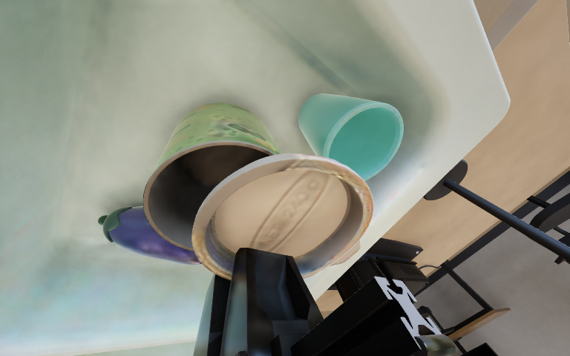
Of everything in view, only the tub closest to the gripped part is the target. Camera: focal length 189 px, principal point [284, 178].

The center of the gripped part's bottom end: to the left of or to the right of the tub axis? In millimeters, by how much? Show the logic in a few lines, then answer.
Leading end at [284, 217], tub at [230, 207]
Gap along the axis ≈ 13.3 mm
Pushed straight in, it lands at [276, 196]
Its miss has a component of 47.4 px right
Scale that way ≈ 2.29 px/mm
Offset = 47.4 / 2.29 = 20.7 mm
=> 20.7 mm right
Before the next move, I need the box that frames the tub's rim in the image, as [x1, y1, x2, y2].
[149, 144, 293, 252]
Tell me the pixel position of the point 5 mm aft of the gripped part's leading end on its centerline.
[286, 227]
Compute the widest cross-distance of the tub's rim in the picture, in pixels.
146
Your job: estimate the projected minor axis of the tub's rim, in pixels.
106
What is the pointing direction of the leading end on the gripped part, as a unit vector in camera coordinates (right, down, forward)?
[-0.19, -0.56, 0.80]
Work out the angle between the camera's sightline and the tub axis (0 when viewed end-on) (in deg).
42
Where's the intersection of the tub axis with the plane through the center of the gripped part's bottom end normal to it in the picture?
[231, 231]
